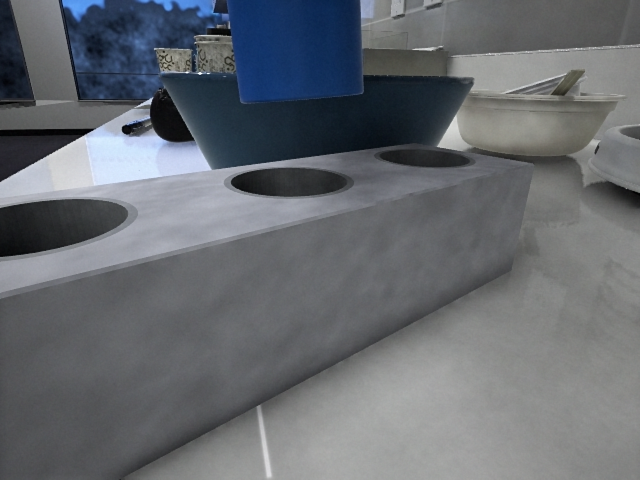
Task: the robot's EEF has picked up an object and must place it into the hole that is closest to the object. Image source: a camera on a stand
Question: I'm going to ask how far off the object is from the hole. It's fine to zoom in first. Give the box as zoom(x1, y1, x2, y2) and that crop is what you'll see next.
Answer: zoom(80, 0, 430, 350)
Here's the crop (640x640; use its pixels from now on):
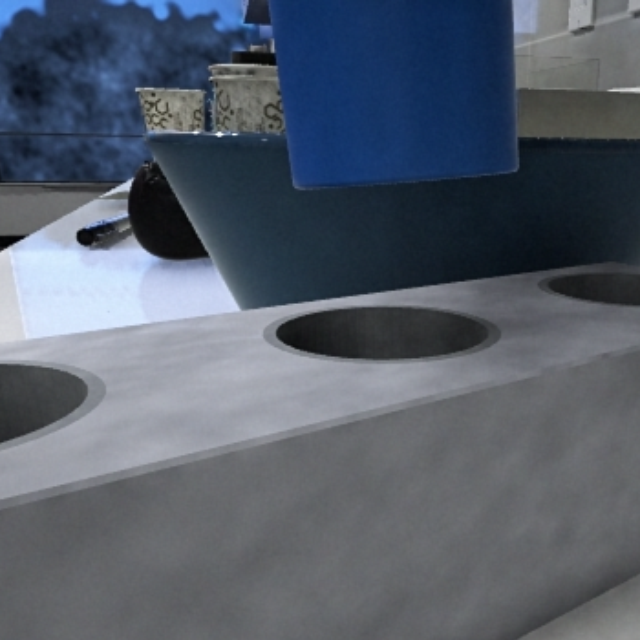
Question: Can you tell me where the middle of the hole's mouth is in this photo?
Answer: (383, 329)
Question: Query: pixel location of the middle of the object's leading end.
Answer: (406, 180)
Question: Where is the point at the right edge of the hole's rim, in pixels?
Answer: (488, 330)
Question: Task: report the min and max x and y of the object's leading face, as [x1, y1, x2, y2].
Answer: [293, 171, 518, 189]
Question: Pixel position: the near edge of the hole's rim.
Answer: (381, 359)
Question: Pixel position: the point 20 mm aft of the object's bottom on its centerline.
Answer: (391, 8)
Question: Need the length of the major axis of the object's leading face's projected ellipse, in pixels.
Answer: 226 px
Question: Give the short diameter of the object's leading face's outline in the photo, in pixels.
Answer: 4 px
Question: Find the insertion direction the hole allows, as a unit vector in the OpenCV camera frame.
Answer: [-0.02, 0.92, 0.38]
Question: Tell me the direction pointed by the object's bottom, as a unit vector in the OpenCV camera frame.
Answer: [0.08, 0.93, 0.35]
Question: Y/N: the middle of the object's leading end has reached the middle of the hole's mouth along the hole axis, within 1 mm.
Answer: No
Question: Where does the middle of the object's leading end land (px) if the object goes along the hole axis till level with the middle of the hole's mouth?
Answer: (406, 340)
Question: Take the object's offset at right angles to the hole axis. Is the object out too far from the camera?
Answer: No
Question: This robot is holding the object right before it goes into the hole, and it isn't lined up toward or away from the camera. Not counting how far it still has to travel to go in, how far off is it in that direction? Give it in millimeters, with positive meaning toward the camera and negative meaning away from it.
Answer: +6.0 mm
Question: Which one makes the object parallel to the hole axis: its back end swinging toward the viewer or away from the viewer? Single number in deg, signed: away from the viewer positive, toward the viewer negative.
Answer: -2
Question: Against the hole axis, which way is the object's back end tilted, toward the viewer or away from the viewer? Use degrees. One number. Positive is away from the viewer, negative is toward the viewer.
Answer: 2
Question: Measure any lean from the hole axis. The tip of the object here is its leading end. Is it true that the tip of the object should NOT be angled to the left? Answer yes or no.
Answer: no
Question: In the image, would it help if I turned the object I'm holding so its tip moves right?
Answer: No
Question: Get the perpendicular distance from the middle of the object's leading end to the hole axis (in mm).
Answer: 6.9 mm
